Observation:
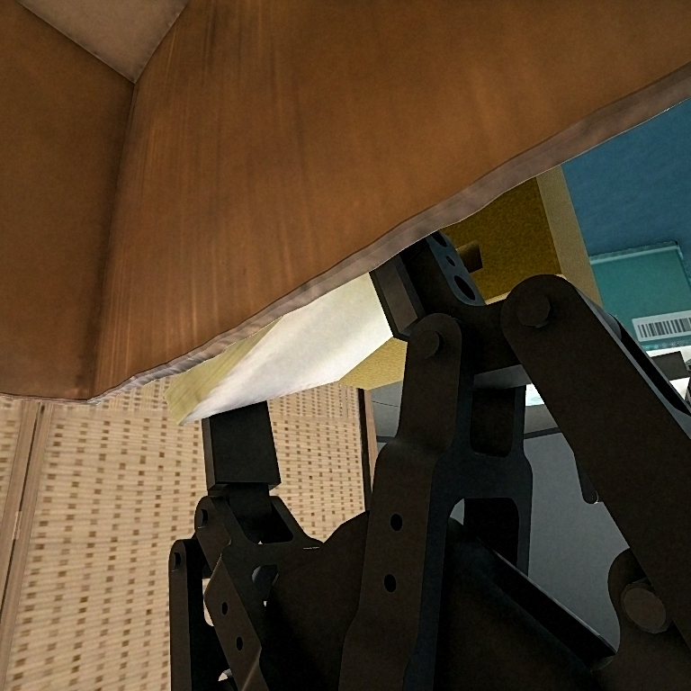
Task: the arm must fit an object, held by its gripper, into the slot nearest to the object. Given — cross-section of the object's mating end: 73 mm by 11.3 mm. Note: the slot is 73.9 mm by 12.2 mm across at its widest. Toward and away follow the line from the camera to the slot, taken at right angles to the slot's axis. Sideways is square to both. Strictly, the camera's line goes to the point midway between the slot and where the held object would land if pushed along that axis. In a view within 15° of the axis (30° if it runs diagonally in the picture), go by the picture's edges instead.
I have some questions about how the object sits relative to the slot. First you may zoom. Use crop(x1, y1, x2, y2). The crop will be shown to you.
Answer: crop(180, 70, 590, 480)
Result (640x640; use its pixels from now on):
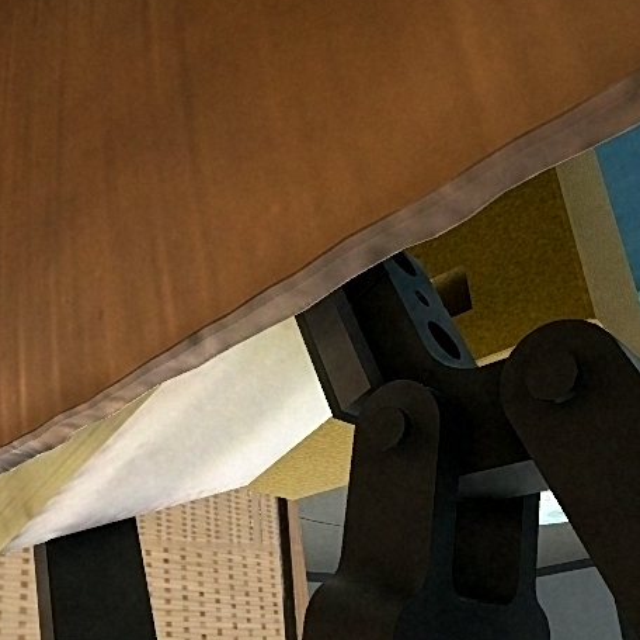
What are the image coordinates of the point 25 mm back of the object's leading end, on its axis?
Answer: (268, 398)
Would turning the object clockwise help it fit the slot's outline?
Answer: Yes.
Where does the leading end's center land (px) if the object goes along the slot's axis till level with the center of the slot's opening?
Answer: (343, 400)
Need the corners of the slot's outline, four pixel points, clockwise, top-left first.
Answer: (238, 369), (464, 263), (473, 308), (240, 406)
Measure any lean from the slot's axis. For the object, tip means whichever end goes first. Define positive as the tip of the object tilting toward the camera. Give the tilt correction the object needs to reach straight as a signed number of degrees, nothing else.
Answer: 14
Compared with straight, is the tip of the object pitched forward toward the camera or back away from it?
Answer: The tip is pitched back away from the camera.
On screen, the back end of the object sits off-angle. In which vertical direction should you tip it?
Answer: Up
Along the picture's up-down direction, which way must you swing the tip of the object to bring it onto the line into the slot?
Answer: Downward
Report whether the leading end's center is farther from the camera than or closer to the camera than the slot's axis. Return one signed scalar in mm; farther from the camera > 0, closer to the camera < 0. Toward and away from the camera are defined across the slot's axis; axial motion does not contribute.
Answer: -9.7
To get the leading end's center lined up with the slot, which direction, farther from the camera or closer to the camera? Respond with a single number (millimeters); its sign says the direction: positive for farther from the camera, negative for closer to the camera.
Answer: 9.7
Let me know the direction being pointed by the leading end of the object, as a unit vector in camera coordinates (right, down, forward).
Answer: [0.59, -0.09, 0.80]
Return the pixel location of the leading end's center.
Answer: (326, 393)
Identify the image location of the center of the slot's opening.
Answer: (339, 343)
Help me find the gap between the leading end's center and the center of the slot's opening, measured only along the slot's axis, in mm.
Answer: 7.3
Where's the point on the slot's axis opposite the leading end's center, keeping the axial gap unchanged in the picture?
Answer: (323, 334)
